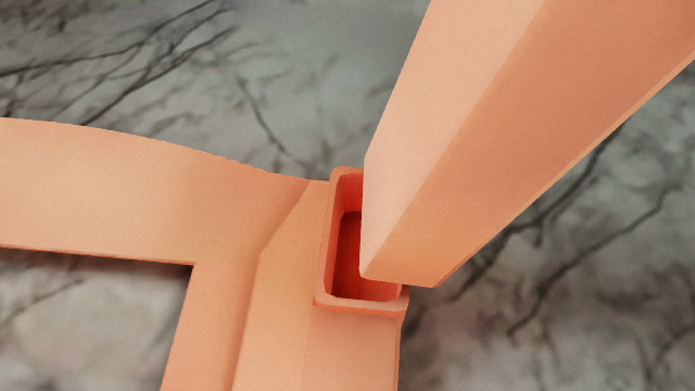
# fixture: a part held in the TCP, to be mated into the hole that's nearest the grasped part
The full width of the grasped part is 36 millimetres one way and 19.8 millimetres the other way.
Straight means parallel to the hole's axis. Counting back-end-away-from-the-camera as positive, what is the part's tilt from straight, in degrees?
3.3 degrees

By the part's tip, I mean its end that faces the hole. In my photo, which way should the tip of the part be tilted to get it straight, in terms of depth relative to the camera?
Away from the camera

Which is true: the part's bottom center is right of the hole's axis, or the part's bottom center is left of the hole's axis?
right

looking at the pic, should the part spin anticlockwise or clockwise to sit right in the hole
clockwise

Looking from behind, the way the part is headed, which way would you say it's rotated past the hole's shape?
Counterclockwise.

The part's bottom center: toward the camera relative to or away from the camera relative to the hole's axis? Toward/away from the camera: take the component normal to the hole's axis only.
away

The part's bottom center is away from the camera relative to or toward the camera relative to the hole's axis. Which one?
away

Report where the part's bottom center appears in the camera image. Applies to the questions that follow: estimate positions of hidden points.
(399, 215)

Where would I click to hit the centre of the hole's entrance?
(367, 233)

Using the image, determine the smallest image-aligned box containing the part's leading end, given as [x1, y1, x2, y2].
[358, 151, 439, 288]

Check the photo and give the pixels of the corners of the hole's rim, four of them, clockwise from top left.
(337, 171), (408, 176), (401, 304), (320, 296)

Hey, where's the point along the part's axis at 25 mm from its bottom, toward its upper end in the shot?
(435, 161)

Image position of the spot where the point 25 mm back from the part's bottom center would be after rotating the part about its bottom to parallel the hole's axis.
(407, 163)

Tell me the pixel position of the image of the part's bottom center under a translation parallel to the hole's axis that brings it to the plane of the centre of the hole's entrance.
(398, 228)
